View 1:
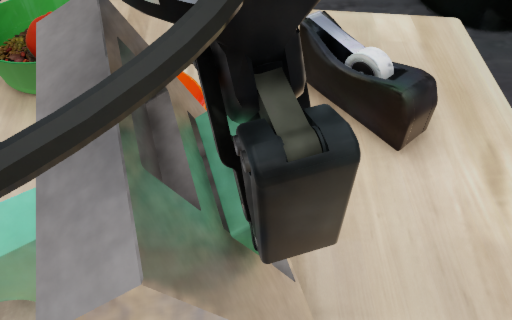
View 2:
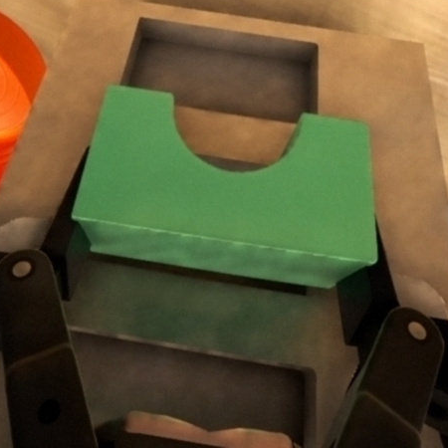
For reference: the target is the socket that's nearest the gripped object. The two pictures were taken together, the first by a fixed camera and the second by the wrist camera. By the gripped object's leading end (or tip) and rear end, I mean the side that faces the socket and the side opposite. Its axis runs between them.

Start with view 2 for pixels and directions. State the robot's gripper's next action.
Move the gripped object 5.1 mm left and 1.6 mm to the near side. Then push it straight in.

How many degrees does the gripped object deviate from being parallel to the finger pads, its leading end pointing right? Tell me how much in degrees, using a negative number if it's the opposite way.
1
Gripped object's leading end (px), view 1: (228, 187)
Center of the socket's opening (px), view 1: (221, 180)
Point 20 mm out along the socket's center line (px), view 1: (254, 162)
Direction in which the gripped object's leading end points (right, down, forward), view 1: [-0.86, 0.48, 0.18]
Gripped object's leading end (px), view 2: (217, 208)
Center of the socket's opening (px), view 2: (201, 212)
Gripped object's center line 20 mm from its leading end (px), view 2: (223, 188)
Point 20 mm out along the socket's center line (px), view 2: (204, 190)
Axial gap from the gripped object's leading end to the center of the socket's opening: 1.8 mm
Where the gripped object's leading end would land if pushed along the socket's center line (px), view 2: (217, 210)
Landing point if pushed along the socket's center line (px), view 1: (225, 188)
